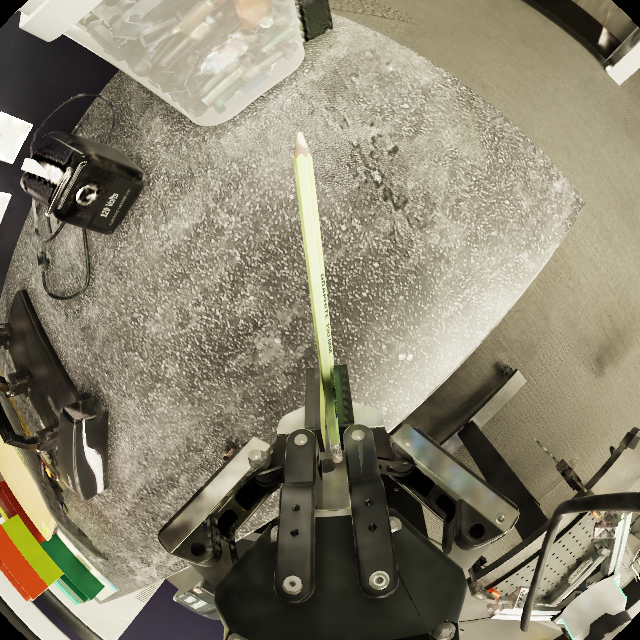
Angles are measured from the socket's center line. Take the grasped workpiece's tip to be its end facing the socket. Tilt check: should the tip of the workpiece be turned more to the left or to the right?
right
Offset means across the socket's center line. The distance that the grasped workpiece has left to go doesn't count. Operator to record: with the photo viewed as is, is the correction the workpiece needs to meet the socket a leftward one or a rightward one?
Leftward
